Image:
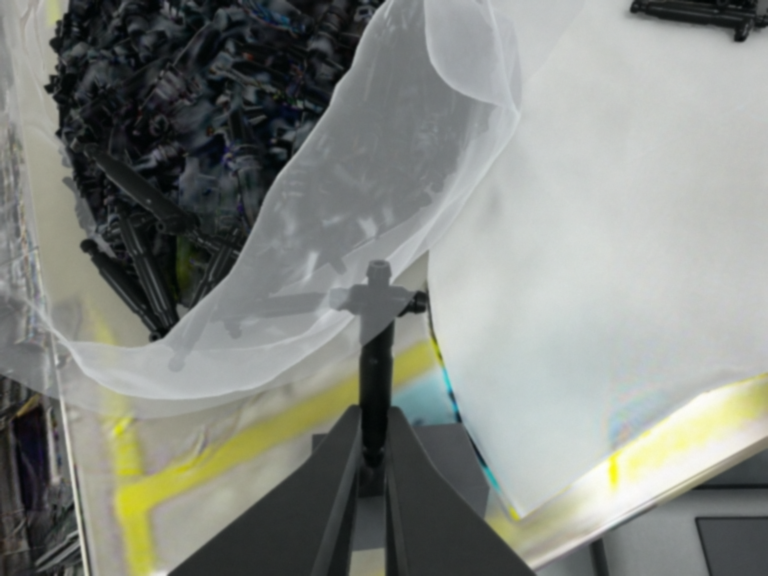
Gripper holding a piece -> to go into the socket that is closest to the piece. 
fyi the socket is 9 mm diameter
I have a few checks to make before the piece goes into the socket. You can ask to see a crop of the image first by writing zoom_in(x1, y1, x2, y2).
zoom_in(330, 350, 490, 510)
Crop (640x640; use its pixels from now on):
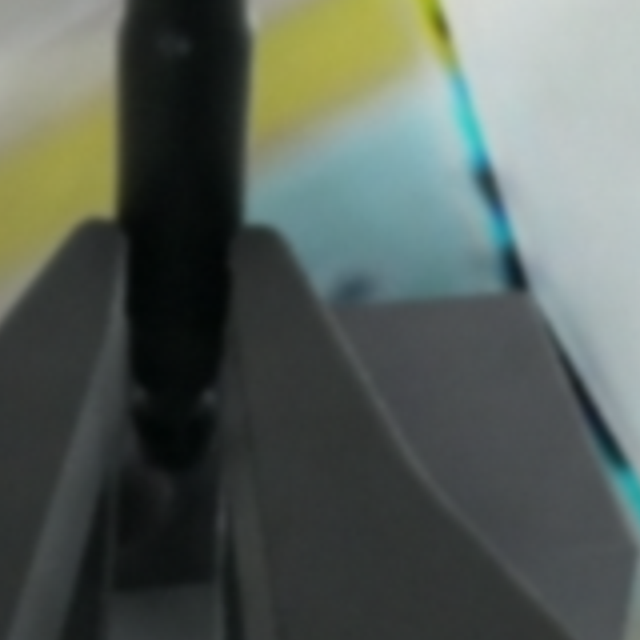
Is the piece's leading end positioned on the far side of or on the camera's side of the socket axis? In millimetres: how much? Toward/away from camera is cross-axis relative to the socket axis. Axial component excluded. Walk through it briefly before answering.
Leading end at (173, 451), socket at (102, 491)
Gap along the axis ≈ 1.7 mm
Pushed straight in, it lands at (172, 469)
Its miss has a component of 20.9 px away from the camera
Scale that way ≈ 11.93 px/mm
Offset = 20.9 / 11.93 = 1.8 mm
Answer: far side, 1.8 mm
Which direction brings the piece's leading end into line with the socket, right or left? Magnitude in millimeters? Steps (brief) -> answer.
Leading end at (173, 451), socket at (102, 491)
Gap along the axis ≈ 1.7 mm
Pushed straight in, it lands at (172, 469)
Its miss has a component of 69.8 px right
Scale that way ≈ 14.84 px/mm
Offset = 69.8 / 14.84 = 4.7 mm
Answer: left, 4.7 mm
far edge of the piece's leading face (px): (172, 417)
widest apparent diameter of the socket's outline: 136 px
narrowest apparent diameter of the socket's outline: 109 px
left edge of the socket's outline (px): (34, 492)
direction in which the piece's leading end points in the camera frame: [-0.03, 0.91, 0.42]
